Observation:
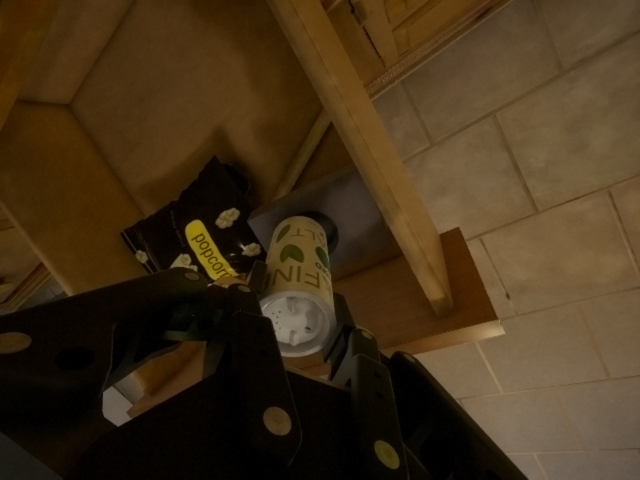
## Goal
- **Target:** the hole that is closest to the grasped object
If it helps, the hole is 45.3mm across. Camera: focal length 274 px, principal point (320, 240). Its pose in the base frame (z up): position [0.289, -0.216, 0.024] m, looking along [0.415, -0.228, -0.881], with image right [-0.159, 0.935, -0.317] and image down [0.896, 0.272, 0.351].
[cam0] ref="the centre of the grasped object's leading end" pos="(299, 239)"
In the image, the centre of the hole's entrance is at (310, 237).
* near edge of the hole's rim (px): (310, 210)
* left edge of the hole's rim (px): (281, 237)
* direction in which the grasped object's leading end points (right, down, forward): [-0.03, -0.44, 0.90]
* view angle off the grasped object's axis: 26°
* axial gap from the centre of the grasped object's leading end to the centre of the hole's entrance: 9.2 mm
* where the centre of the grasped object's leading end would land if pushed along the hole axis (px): (300, 235)
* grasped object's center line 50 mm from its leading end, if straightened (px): (298, 275)
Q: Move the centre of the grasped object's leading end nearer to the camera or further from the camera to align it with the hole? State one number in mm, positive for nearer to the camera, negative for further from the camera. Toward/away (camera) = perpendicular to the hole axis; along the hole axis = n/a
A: -2.5
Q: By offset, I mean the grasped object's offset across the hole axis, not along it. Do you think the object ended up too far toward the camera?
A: Yes
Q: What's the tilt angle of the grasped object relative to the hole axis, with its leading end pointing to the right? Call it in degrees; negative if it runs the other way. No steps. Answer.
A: 1
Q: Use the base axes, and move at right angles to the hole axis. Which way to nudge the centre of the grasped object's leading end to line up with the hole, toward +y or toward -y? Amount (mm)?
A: +y, 8.0 mm
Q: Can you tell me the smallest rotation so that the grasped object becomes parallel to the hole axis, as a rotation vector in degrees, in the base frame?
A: [-1, -1, 0]
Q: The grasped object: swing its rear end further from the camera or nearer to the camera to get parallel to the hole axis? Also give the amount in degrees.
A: nearer, 1°
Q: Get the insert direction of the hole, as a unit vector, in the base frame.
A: [0.00, -0.37, -0.93]
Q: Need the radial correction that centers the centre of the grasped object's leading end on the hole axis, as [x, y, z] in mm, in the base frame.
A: [1.4, 8.0, -3.1]
